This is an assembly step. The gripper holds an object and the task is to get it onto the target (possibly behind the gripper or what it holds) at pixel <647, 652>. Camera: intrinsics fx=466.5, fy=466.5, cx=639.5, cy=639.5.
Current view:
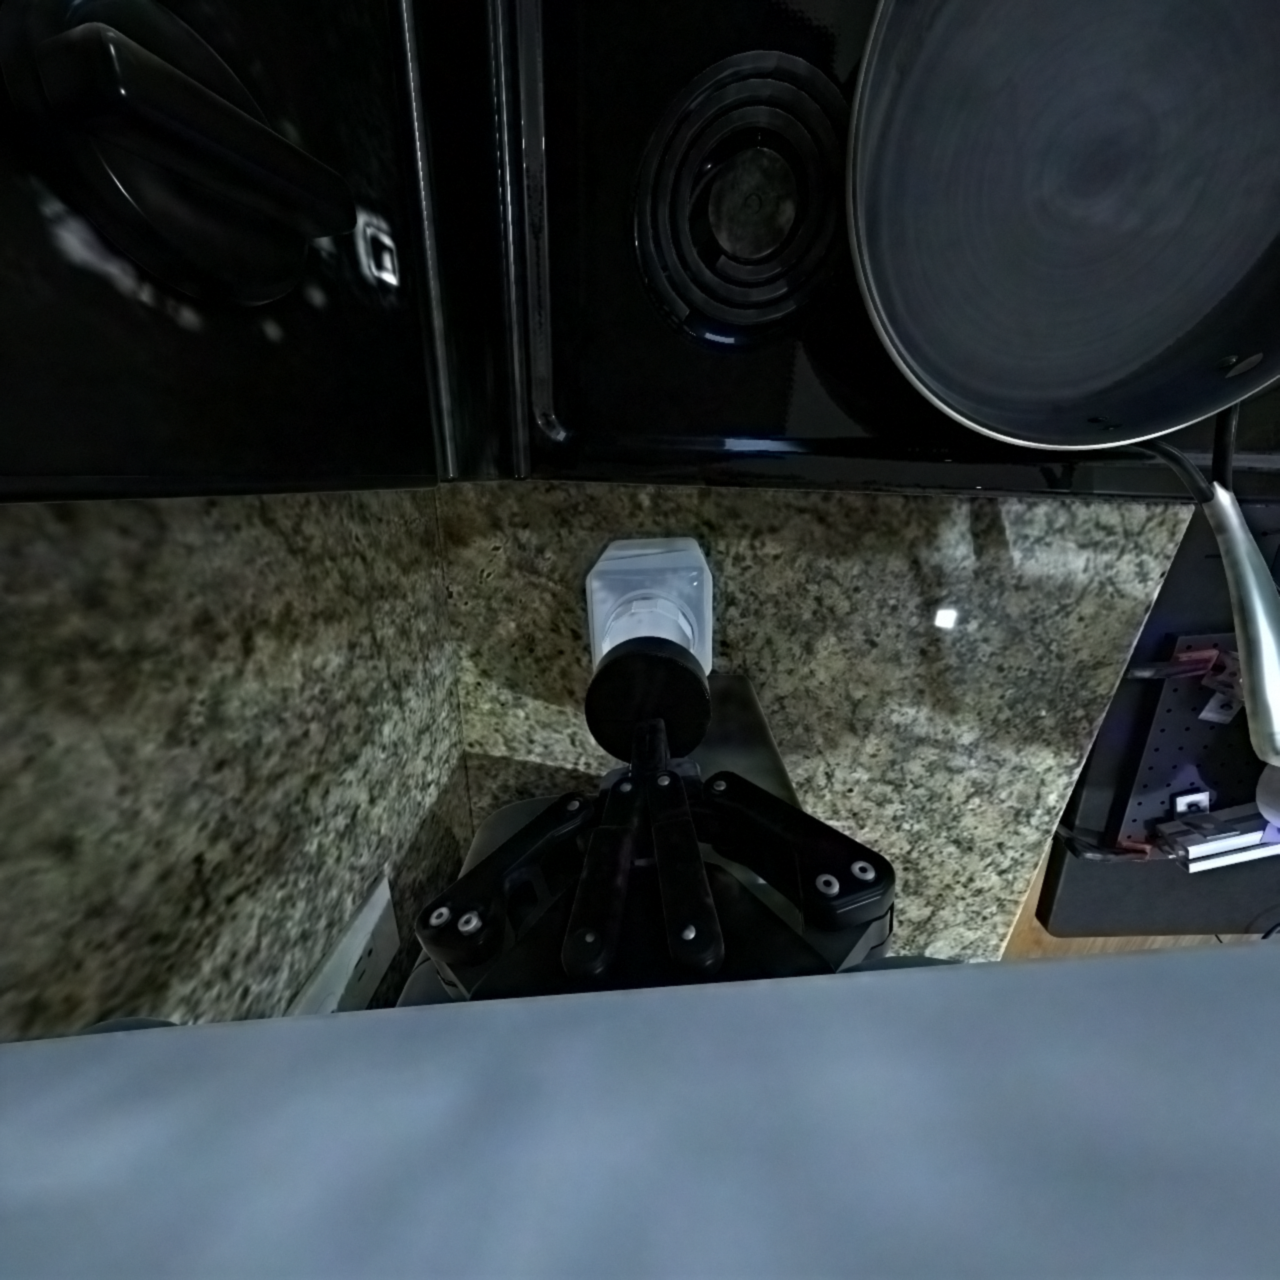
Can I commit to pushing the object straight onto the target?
Not yet. Shift the object 3 mm left and 7 mm towards the camera. Then push it straight on.
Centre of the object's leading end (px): (649, 690)
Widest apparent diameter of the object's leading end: 117 px
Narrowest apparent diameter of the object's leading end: 105 px
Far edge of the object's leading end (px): (644, 741)
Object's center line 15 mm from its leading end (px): (647, 706)
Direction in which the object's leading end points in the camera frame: [0.07, -0.34, 0.94]
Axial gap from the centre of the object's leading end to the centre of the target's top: 31 mm
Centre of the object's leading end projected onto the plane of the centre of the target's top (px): (651, 664)
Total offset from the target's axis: 7 mm
